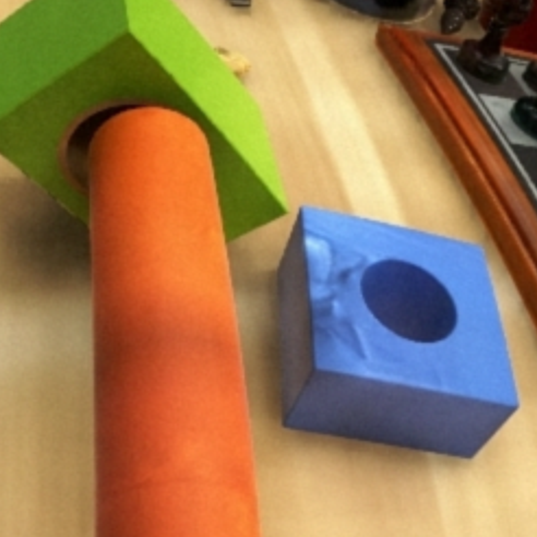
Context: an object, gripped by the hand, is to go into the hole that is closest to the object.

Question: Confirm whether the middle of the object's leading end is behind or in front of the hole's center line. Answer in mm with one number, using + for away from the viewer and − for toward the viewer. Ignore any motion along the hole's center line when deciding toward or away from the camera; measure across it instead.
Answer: -5

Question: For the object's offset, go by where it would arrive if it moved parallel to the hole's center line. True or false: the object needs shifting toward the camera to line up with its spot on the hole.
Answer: False

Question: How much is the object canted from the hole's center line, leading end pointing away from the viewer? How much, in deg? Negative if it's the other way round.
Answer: -1

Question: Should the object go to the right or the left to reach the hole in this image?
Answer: The left

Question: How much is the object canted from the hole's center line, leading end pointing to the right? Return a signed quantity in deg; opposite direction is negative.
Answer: 1

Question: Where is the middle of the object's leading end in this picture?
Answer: [148, 153]

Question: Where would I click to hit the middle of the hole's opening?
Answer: [130, 155]

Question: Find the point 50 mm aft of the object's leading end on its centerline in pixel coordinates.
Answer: [160, 274]

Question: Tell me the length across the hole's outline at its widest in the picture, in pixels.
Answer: 129 px

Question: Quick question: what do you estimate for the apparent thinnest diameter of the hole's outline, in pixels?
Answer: 97 px

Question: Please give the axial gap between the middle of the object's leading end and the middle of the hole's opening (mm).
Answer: 6 mm

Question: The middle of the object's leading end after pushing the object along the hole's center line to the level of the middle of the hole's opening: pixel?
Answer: [147, 141]

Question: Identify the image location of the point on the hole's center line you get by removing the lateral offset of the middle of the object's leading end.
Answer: [131, 167]
